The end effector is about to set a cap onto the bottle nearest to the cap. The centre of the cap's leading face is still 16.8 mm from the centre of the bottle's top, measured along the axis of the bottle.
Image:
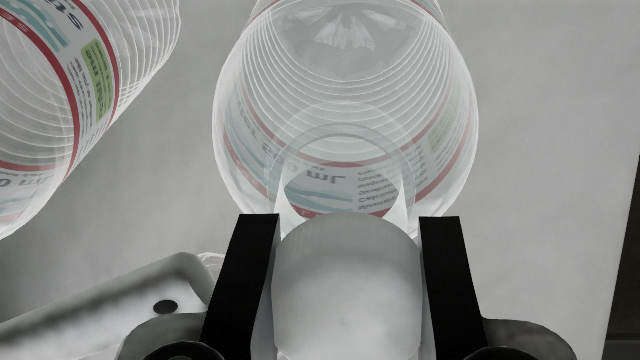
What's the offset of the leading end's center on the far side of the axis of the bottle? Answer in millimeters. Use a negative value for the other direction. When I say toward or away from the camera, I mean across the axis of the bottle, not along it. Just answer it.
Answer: +8.2
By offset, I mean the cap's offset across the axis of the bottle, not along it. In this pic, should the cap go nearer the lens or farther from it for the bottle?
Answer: Nearer
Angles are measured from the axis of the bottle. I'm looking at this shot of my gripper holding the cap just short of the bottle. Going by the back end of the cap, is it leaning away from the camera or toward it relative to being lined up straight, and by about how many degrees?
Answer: Away from the camera, 2°
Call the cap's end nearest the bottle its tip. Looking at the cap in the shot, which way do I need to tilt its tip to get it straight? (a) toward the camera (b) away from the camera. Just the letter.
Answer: b
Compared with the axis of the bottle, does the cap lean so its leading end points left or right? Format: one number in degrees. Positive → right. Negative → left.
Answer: +1
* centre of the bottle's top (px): (341, 194)
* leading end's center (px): (347, 279)
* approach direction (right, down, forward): [0.04, -0.43, 0.90]
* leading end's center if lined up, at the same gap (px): (339, 238)
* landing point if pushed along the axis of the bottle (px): (348, 232)
